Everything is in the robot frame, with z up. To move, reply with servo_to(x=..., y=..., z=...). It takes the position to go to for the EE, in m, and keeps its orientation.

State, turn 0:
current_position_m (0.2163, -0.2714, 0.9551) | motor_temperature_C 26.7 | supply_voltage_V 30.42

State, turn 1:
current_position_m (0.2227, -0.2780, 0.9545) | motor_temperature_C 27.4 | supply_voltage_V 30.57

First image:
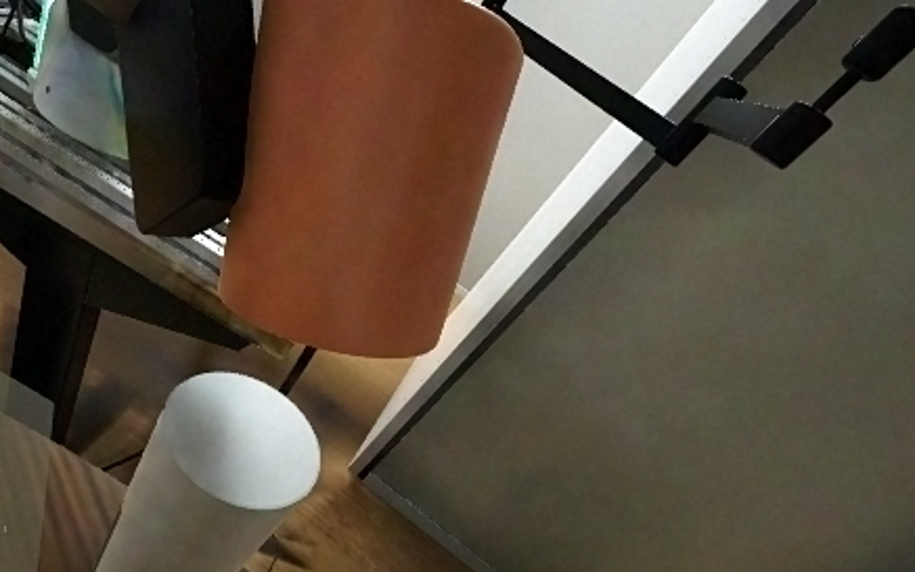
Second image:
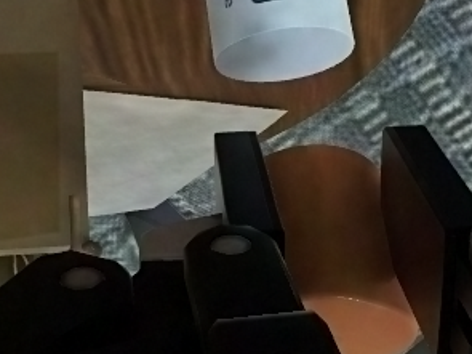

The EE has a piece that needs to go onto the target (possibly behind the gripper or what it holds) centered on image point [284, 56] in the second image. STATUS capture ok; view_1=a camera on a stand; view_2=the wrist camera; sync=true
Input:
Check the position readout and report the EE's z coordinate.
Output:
0.9545 m
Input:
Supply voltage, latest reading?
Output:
30.57 V
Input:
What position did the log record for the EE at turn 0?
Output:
(0.2163, -0.2714, 0.9551)
